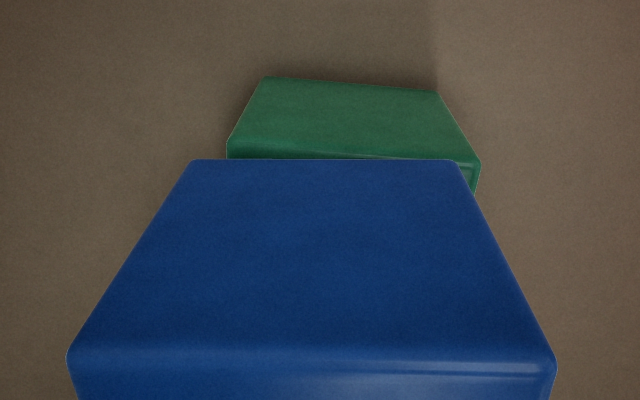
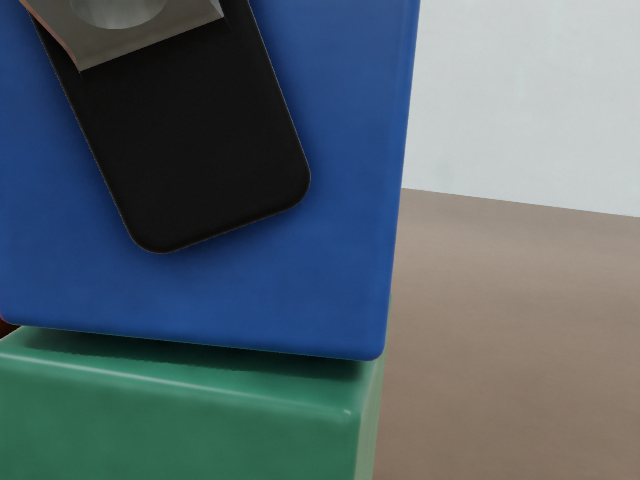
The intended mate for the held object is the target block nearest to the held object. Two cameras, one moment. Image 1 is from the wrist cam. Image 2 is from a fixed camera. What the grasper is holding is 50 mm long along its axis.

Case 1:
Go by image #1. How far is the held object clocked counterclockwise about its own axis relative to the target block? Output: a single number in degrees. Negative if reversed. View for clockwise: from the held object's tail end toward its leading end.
5
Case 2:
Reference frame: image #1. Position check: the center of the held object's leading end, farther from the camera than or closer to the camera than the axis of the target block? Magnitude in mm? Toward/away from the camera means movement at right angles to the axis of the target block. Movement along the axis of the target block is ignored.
0.1 mm farther
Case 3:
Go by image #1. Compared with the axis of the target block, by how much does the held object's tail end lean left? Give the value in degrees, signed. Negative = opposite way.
0
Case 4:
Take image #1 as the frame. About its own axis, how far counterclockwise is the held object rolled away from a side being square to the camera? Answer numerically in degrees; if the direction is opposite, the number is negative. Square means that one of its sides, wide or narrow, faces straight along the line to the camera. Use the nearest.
3
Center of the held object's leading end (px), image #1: [323, 265]
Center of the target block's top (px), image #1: [342, 258]
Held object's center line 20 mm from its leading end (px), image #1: [319, 334]
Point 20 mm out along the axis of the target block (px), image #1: [342, 323]
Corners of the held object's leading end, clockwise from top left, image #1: [188, 155], [457, 156], [432, 355], [217, 351]
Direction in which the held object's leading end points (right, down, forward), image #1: [0.03, -0.47, 0.88]
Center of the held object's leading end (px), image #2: [226, 285]
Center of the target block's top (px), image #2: [220, 310]
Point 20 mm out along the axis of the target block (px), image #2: [225, 182]
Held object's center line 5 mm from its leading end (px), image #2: [227, 254]
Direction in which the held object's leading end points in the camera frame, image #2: [-0.07, 0.96, 0.26]
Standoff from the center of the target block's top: 2.8 mm
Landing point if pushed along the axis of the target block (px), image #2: [225, 301]
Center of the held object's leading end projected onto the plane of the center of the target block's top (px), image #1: [323, 258]
